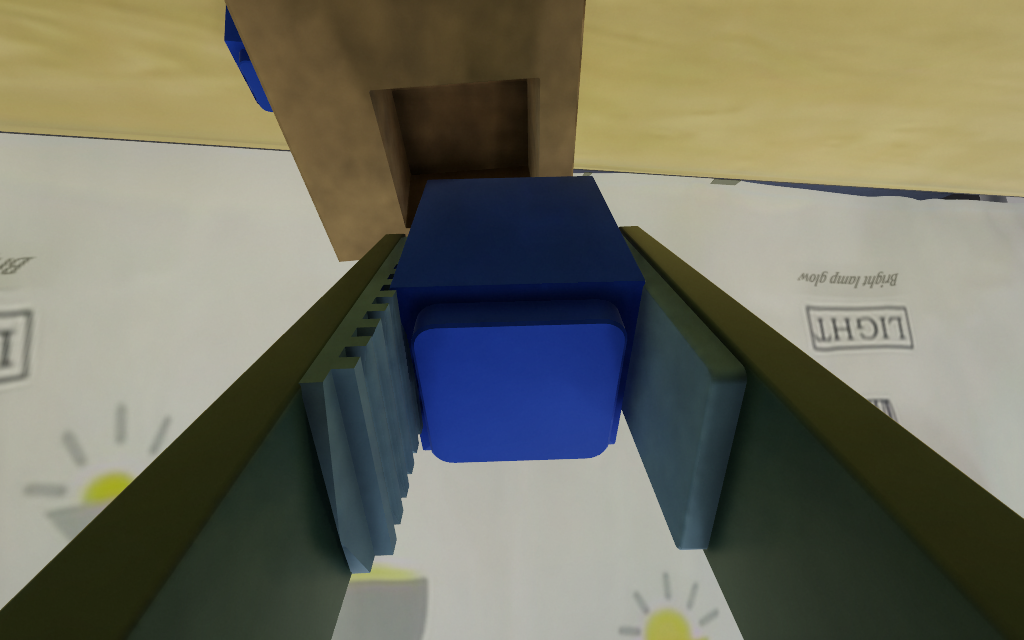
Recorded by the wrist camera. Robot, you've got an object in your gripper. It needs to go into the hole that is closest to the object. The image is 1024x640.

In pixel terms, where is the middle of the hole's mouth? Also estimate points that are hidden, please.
(464, 162)

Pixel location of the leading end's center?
(511, 251)

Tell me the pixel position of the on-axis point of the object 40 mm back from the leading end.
(519, 384)

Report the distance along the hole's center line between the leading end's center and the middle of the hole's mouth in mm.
27 mm

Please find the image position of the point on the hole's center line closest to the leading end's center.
(467, 232)

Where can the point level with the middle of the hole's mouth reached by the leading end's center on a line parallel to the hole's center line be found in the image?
(502, 181)

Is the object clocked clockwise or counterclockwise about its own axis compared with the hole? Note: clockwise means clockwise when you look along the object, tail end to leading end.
Clockwise

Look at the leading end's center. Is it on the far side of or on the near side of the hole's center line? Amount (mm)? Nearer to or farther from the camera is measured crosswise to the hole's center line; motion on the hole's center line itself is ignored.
Far side, 6 mm

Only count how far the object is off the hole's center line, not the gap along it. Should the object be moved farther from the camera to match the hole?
No

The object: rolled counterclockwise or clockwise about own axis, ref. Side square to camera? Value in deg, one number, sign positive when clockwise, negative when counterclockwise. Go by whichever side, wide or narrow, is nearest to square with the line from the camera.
2.1

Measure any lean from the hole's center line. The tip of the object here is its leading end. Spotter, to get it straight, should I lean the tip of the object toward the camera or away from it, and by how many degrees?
Toward the camera, 13.2°

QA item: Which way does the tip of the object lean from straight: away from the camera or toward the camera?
The tip leans 13.2° away from the camera.

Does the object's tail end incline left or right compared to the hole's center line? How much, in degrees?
Left, 2.9 degrees

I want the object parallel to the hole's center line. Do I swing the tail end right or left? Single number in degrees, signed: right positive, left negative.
2.9

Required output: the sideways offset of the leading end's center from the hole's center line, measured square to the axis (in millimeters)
11 mm
